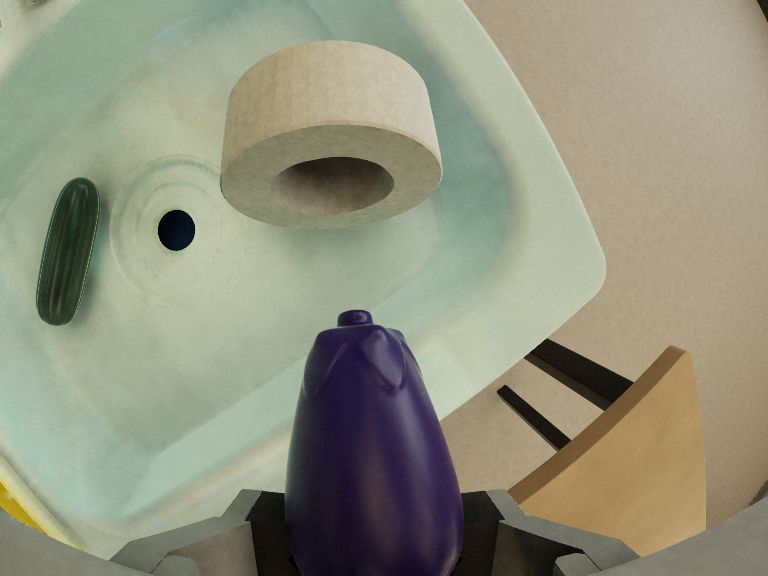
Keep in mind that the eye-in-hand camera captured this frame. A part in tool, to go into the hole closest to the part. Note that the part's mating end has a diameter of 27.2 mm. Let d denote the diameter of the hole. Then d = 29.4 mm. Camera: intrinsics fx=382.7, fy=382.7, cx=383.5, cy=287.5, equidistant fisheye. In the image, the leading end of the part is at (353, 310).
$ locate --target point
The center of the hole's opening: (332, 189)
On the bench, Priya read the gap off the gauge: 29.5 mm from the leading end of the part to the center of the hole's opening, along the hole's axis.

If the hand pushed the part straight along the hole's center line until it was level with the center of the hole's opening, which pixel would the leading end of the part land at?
(343, 182)
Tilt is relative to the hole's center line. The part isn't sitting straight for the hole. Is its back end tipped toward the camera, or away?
Toward
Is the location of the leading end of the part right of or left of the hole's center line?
Right
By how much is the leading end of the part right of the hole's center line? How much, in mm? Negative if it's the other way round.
3
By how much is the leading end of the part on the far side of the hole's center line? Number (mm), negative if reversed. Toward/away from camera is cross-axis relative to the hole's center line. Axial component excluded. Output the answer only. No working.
-3
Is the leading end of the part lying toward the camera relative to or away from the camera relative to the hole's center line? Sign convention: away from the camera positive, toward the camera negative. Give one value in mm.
-3
